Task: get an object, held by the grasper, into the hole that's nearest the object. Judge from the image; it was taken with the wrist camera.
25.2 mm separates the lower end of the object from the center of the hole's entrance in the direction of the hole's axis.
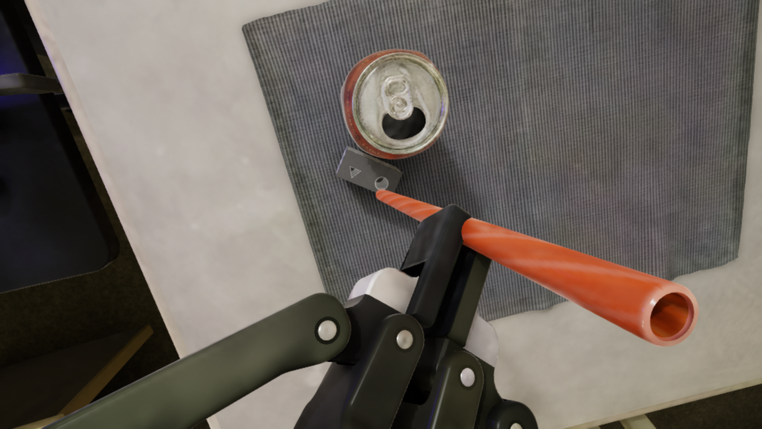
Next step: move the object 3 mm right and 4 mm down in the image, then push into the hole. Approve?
Not yet. That move goes the wrong way. Tilt the object's tail end 4.2° left and 7.7° down in the image, pivoting on its leading end. Shift the object 3 mm right and 4 mm up in the image. Then push it straight in.
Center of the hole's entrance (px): [381, 183]
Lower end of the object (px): [381, 194]
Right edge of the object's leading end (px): [386, 194]
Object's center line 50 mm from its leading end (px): [394, 200]
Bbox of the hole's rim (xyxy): [375, 177, 387, 189]
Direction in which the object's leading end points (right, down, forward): [-0.16, -0.12, 0.98]
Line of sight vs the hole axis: 11.4°
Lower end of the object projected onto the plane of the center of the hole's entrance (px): [378, 188]
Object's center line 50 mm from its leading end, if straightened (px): [388, 211]
